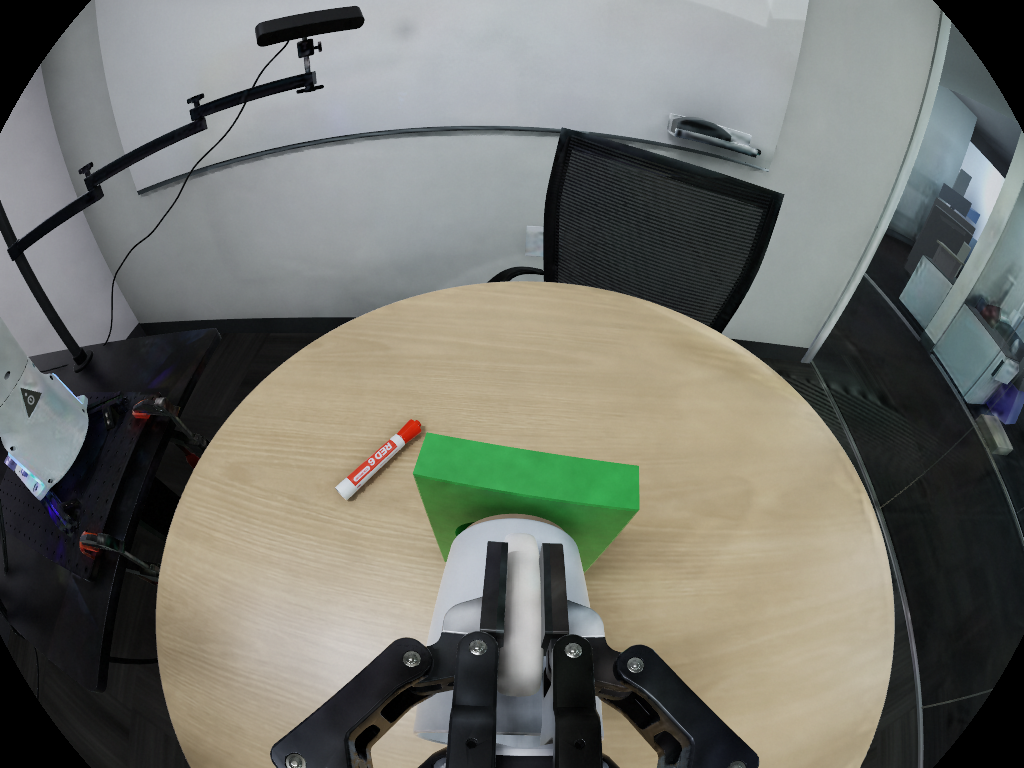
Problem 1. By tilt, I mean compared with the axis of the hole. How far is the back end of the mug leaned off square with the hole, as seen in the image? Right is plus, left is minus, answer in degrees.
6°
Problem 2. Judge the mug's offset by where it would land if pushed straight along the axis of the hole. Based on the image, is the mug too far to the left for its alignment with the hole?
No
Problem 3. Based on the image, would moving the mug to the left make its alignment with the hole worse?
No
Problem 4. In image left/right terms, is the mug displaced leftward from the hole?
No
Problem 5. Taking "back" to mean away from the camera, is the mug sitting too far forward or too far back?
too far forward
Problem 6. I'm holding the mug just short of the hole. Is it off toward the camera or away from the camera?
It's off toward the camera.
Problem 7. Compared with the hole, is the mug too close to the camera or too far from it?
Too close
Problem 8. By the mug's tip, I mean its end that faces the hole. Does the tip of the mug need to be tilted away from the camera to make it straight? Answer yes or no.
no
